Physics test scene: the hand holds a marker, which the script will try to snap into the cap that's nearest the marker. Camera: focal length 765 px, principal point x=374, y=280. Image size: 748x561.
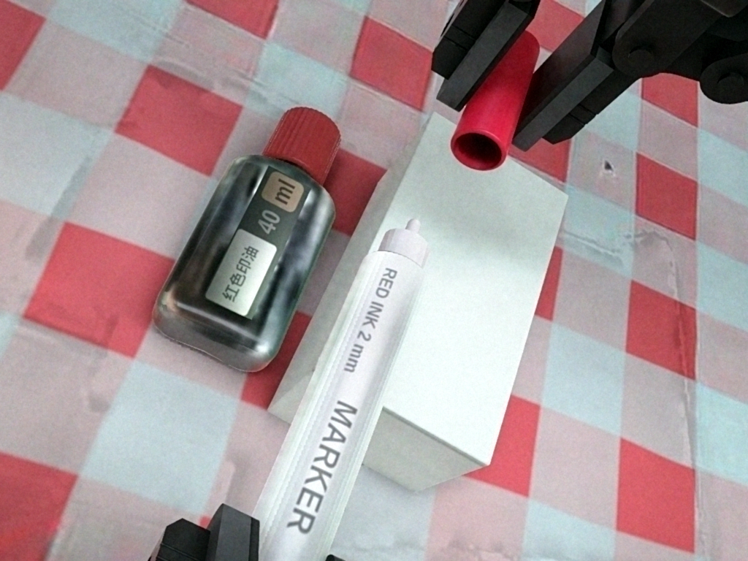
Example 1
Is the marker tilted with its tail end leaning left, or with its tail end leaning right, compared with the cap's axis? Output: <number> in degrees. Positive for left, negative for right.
-0.3
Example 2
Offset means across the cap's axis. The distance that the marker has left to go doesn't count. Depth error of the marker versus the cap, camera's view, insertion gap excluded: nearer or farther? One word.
nearer
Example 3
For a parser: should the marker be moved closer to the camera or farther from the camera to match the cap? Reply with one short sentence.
It should be moved farther from the camera.
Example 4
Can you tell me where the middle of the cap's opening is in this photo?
x=477, y=151
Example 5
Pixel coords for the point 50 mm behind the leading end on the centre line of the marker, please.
x=335, y=421
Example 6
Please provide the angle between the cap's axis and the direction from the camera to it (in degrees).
47.1°
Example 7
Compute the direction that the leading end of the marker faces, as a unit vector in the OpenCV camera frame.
[0.33, -0.79, 0.51]
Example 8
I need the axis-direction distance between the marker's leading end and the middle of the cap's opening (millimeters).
27 mm
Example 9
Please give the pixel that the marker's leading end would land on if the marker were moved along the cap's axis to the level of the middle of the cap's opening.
x=451, y=135
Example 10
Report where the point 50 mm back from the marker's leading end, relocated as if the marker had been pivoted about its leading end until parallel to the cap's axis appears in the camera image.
x=334, y=419
